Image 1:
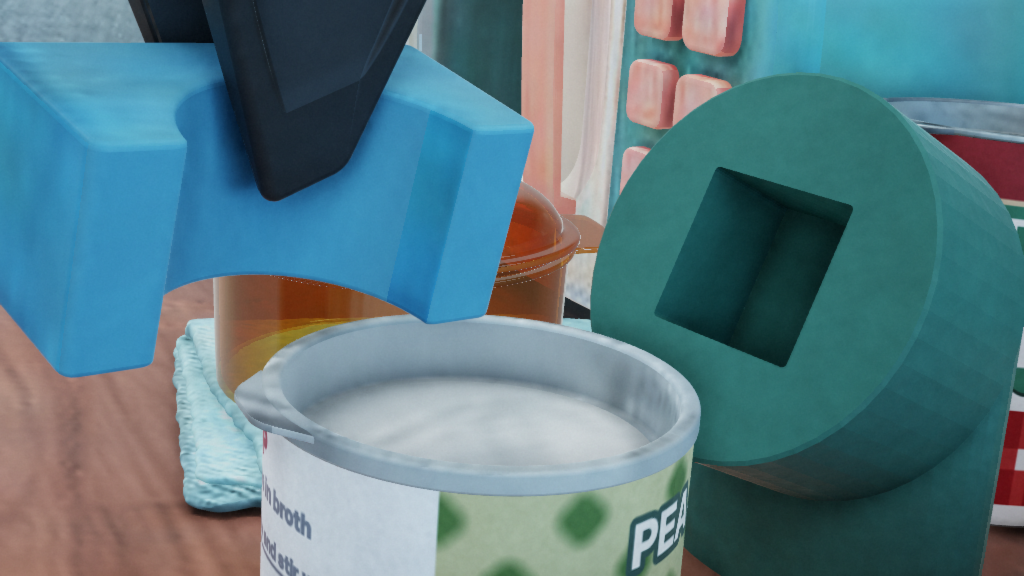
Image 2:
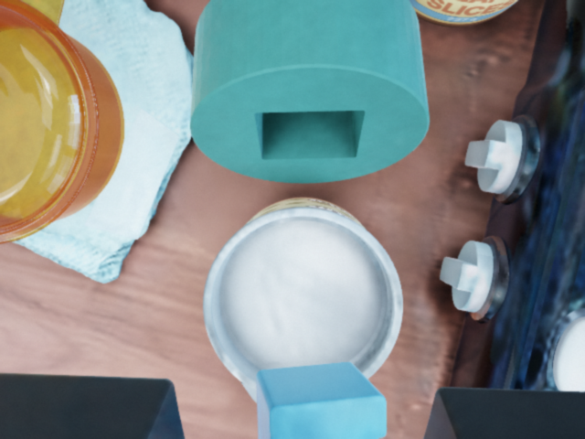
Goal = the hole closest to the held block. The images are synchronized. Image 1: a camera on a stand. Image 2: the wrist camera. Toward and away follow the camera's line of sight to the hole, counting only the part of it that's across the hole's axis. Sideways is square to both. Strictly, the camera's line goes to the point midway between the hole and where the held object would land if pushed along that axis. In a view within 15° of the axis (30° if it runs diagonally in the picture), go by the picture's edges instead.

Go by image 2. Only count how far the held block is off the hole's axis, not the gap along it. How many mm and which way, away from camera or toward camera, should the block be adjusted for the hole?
9.7 mm toward the camera.
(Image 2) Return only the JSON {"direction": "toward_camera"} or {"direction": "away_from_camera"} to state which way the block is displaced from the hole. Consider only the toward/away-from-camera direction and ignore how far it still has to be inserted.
{"direction": "away_from_camera"}
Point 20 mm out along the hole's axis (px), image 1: (682, 226)
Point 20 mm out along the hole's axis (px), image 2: (310, 198)
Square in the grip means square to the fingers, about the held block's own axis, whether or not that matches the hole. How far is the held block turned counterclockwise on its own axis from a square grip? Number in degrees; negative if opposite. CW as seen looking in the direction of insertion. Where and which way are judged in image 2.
-12.5
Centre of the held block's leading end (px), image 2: (316, 381)
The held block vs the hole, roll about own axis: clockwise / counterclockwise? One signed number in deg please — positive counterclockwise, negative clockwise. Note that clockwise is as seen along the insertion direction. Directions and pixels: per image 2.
-11.8
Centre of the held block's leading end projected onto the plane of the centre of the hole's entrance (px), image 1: (728, 314)
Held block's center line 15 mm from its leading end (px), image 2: (317, 434)
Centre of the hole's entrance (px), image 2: (309, 137)
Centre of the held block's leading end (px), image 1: (449, 177)
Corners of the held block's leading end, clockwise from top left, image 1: (410, 42), (541, 125), (490, 318), (370, 222)
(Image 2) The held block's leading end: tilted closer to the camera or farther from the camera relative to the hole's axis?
Closer
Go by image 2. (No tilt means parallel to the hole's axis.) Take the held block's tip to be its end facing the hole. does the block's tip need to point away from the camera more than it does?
yes
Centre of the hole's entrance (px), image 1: (749, 262)
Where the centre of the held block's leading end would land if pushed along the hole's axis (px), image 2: (310, 151)
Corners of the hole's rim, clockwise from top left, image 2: (254, 112), (365, 110), (356, 157), (262, 159)
